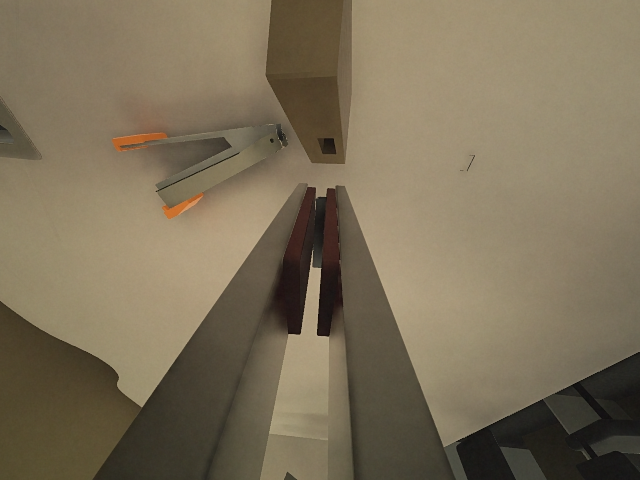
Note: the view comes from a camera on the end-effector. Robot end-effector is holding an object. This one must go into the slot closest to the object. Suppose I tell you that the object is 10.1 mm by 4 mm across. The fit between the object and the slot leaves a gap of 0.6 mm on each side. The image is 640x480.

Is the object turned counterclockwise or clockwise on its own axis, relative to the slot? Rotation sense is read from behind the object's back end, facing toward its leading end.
clockwise
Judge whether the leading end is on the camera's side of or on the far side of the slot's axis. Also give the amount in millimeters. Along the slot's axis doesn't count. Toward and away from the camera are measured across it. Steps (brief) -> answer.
Leading end at [322, 197], slot at [327, 146]
Gap along the axis ≈ 16.6 mm
Pushed straight in, it lands at [326, 152]
Its miss has a component of 5.4 px away from the camera
Scale that way ≈ 1.3 px/mm
Offset = 5.4 / 1.3 = 4.2 mm
Final answer: far side, 4.2 mm
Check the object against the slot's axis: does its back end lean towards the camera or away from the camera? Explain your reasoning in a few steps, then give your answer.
If it were straight, the object would be seen about 79° from end-on
It's seen about 94° from end-on
Its back end leans 94 - 79 = 15° away from the camera, so its leading end points towards the camera
Final answer: away
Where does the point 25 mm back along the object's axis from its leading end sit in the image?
[318, 260]
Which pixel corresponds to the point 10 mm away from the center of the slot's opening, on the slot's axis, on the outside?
[325, 176]
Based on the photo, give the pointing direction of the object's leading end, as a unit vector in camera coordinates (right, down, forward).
[0.06, -0.95, -0.29]
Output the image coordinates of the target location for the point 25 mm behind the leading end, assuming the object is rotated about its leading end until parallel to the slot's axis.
[316, 265]
